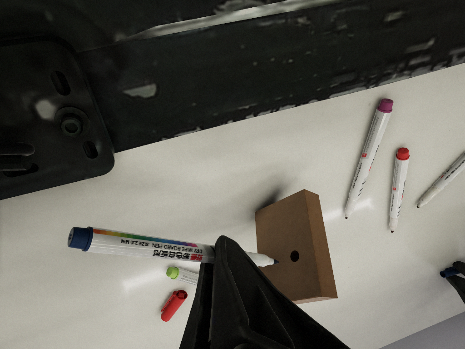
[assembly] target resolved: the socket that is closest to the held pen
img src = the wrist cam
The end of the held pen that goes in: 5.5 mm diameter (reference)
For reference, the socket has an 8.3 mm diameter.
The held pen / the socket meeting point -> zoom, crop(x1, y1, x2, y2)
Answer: crop(230, 220, 330, 320)
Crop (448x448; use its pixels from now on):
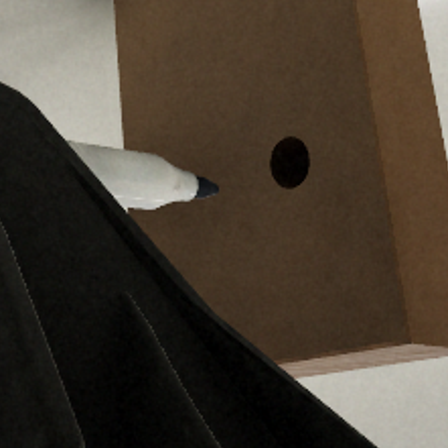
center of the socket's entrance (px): [289, 162]
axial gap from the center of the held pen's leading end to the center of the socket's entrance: 14 mm

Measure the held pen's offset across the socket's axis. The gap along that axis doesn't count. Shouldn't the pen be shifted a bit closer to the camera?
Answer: Yes

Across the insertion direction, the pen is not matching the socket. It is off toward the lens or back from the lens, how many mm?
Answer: Back from the lens, 1 mm.

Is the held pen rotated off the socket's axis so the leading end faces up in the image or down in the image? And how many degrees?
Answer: 2.2° up
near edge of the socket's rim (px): [309, 166]
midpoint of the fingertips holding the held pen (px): [9, 167]
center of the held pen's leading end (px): [217, 189]

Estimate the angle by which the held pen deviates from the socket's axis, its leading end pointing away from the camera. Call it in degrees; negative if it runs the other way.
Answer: +2.6
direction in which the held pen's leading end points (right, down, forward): [0.76, 0.26, 0.60]
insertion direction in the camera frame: [0.78, 0.29, 0.56]

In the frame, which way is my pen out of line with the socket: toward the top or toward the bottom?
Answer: bottom

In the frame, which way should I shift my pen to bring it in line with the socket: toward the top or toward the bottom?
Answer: top
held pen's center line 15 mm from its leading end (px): [151, 181]
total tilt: 3.4°
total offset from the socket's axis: 6 mm
